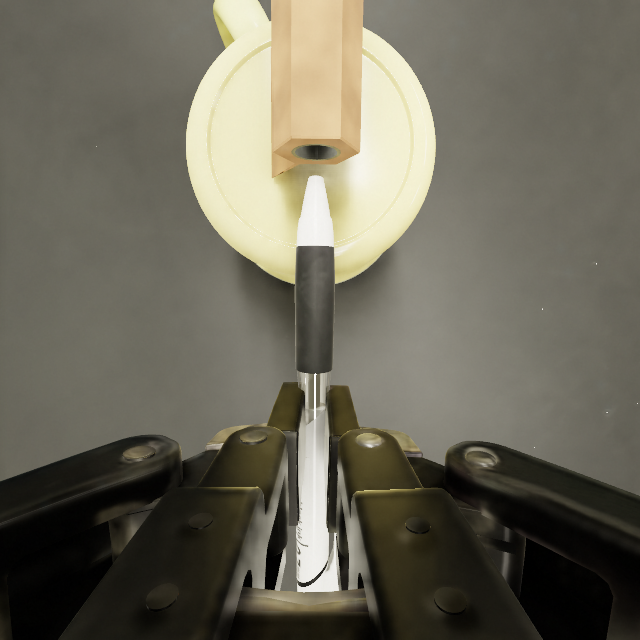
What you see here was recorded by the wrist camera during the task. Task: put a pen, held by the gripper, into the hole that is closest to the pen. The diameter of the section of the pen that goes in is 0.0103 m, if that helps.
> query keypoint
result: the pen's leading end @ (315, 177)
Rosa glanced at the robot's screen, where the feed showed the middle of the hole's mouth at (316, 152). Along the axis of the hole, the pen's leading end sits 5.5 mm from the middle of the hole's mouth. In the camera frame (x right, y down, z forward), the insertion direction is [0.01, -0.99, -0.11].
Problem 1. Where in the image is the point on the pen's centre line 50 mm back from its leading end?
(314, 358)
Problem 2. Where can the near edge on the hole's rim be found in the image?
(316, 145)
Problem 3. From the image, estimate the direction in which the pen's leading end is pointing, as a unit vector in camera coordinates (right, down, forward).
[0.01, -0.99, -0.12]
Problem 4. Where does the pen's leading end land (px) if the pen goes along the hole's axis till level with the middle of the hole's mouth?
(316, 156)
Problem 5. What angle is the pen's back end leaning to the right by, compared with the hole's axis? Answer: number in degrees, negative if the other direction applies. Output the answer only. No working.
0
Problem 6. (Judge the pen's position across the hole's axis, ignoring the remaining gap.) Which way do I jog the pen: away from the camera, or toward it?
toward
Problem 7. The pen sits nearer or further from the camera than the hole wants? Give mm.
Further, 2.8 mm.
